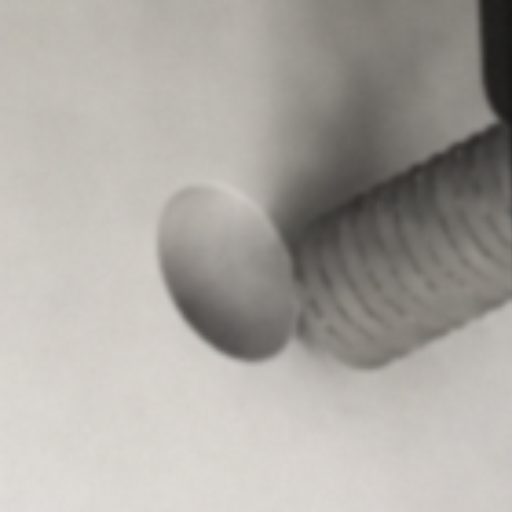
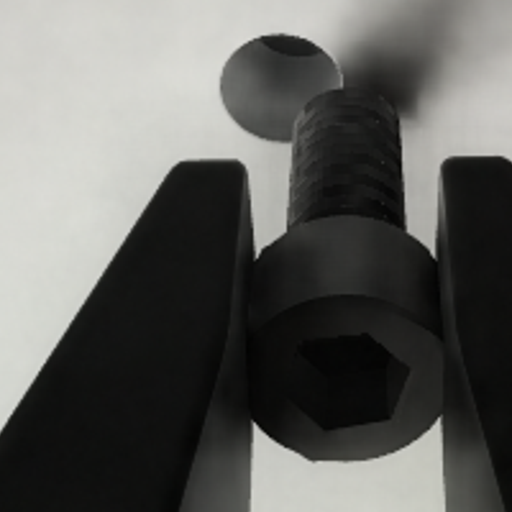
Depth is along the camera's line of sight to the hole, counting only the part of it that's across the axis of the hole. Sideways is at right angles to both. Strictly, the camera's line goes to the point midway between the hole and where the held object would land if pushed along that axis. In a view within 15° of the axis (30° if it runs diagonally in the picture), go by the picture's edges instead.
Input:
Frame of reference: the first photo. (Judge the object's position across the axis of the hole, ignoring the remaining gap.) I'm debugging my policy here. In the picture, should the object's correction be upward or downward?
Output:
Upward
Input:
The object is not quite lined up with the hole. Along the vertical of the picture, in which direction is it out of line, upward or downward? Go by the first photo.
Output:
Downward
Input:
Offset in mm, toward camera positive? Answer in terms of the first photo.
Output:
-4 mm
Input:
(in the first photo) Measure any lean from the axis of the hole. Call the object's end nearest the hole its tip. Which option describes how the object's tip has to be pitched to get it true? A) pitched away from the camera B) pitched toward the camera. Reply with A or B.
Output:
A
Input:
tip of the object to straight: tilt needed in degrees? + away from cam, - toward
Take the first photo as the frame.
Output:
+3°
